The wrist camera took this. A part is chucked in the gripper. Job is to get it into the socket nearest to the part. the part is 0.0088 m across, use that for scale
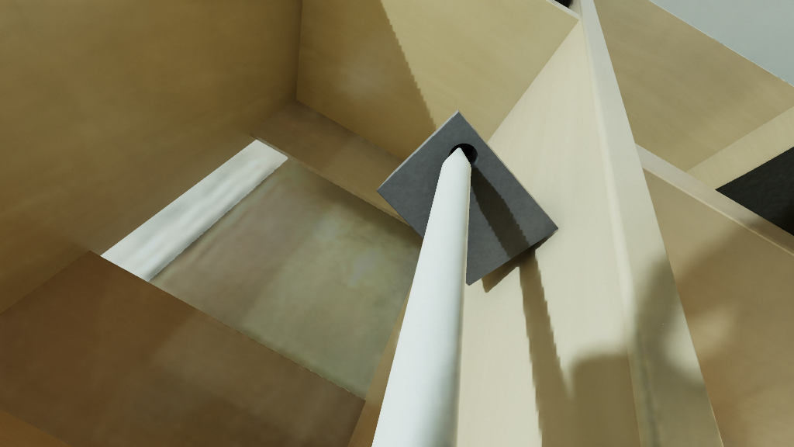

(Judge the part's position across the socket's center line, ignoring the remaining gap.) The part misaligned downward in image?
No
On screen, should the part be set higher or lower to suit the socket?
lower
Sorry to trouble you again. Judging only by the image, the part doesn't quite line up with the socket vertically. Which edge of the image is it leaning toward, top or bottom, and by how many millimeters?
Top, 3.2 mm
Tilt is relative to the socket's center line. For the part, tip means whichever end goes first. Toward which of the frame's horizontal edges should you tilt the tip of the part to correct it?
Toward the bottom edge
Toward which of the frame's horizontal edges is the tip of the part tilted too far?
Toward the top edge
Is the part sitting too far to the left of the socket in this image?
Yes
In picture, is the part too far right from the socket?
No
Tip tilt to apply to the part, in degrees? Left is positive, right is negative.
+2°
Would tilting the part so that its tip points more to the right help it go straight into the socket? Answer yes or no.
no
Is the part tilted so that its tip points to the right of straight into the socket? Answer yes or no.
yes
